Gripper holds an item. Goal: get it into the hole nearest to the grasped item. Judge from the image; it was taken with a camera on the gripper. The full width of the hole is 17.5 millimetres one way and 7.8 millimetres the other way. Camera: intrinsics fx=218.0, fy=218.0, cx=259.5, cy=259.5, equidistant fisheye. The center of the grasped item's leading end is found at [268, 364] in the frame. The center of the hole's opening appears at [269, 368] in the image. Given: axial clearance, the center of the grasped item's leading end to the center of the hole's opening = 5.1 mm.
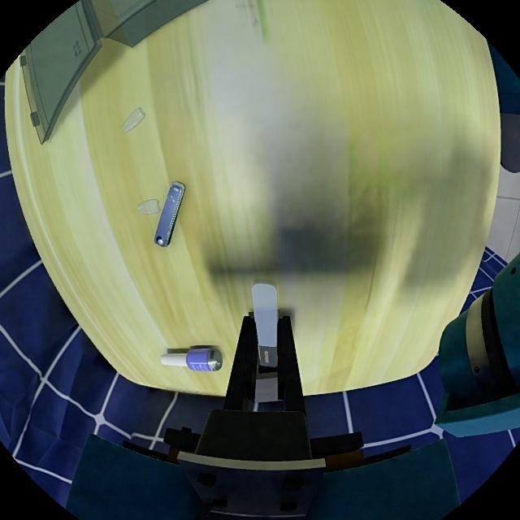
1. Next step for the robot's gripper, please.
Tilt the item's tail end 8 deg away from the camera, pivoting on its leading end. Turn it 12 deg counterclockwise, as seen from its tail end. Then slide it straight in.
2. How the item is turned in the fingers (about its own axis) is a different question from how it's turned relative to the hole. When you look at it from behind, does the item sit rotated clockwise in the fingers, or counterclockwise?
clockwise
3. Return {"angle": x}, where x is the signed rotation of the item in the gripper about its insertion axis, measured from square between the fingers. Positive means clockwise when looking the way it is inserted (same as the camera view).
{"angle": 7}
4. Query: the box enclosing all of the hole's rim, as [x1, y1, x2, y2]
[258, 363, 281, 373]
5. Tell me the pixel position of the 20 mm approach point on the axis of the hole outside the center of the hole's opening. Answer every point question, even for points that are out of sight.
[268, 354]
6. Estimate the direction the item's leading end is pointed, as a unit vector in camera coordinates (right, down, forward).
[0.05, 0.79, 0.61]
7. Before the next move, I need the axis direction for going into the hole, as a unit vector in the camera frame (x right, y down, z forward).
[0.08, 0.87, 0.49]
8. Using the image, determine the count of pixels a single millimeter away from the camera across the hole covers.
1.0
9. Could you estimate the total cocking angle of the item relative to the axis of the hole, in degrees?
8 deg
